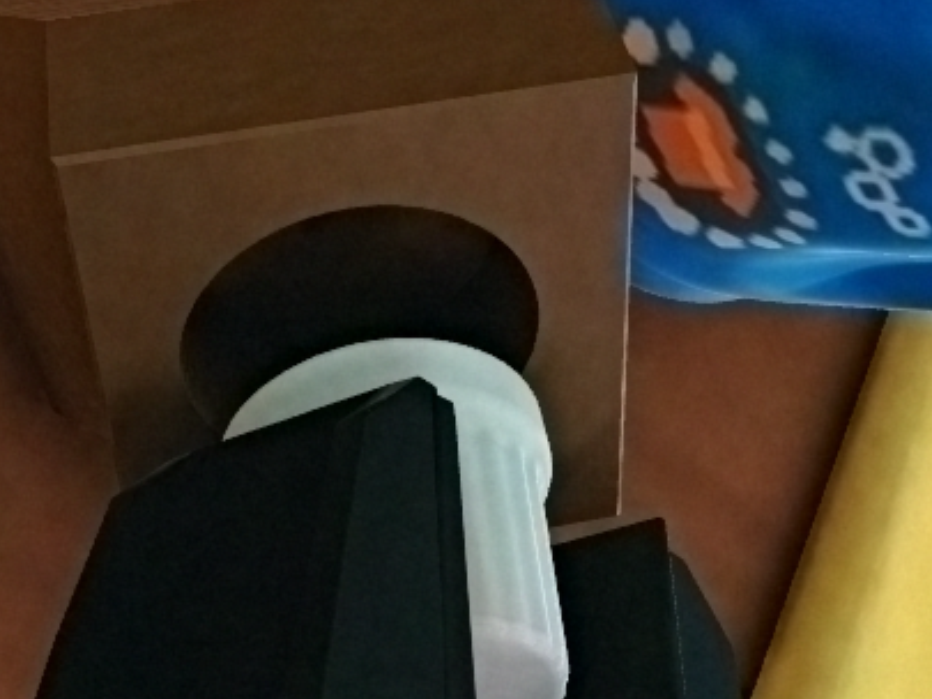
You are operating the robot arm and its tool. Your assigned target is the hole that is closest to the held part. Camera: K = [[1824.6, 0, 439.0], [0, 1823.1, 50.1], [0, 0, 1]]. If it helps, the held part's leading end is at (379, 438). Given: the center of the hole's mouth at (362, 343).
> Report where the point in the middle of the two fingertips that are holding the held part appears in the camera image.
(434, 536)

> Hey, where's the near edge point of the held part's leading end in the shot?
(357, 335)

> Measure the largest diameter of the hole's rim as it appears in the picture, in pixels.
364 px

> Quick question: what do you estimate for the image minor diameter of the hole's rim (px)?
254 px

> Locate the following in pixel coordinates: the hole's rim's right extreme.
(538, 303)

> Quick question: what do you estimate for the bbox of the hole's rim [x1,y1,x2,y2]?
[180, 205, 539, 468]

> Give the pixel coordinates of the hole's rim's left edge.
(182, 384)

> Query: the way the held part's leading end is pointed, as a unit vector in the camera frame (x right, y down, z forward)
[-0.17, -0.65, 0.74]

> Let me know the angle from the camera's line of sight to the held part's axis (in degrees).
53 degrees

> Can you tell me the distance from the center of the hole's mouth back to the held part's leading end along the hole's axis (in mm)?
4.6 mm

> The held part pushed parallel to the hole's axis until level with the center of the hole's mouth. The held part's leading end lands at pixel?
(370, 396)

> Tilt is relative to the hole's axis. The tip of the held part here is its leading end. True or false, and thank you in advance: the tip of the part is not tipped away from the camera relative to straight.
True

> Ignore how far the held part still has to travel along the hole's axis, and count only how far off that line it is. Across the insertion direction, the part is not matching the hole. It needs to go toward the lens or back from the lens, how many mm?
Toward the lens, 6.2 mm.

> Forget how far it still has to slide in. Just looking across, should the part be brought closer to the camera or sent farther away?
closer

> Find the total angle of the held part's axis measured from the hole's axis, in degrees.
5 degrees
